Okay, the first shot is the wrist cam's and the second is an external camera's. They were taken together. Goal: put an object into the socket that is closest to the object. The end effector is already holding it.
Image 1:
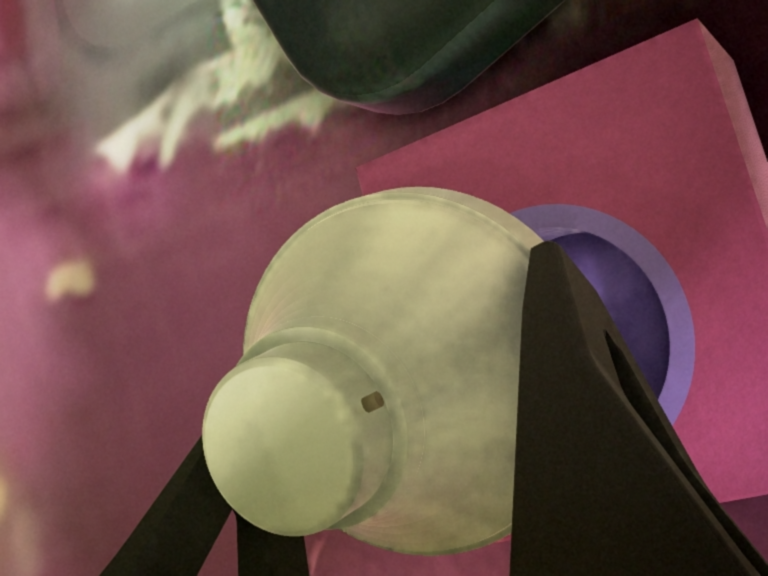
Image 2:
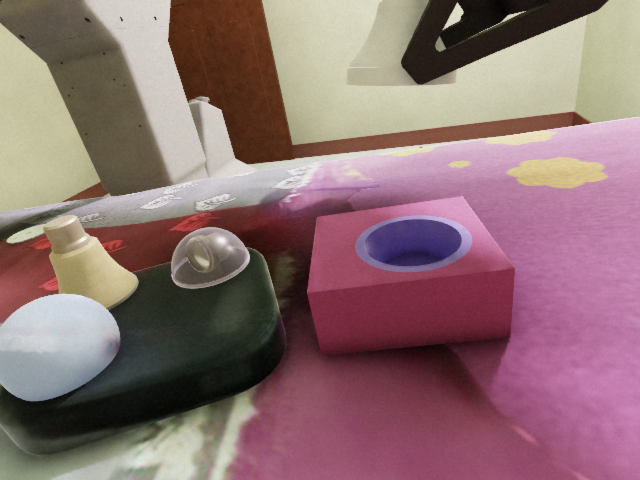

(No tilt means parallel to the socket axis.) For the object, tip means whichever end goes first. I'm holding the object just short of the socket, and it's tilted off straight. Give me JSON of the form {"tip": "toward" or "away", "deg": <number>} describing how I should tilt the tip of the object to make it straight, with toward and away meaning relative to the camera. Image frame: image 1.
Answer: {"tip": "toward", "deg": 5}
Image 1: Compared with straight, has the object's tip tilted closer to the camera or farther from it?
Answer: Farther from the camera.
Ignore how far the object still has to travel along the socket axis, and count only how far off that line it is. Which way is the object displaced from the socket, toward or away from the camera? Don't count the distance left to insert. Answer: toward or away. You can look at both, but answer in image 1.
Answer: toward
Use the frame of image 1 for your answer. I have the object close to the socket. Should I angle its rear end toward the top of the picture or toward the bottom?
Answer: Top
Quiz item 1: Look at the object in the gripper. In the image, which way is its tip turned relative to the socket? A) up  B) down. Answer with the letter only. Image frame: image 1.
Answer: A
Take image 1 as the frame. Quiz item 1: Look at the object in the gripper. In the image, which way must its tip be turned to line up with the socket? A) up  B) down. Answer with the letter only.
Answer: B
